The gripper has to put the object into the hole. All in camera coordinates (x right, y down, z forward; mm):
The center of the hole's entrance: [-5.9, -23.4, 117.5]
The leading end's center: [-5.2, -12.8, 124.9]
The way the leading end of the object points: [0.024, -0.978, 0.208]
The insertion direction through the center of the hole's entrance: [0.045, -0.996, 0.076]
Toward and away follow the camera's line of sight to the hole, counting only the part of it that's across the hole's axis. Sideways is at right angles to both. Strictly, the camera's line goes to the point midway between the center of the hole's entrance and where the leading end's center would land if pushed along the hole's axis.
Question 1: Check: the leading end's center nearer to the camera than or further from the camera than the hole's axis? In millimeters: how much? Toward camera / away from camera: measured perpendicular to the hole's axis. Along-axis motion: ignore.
8 mm further

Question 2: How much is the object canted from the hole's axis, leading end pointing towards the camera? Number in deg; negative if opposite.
-8

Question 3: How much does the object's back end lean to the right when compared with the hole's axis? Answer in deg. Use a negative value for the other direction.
1

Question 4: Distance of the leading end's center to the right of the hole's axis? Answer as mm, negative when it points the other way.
2
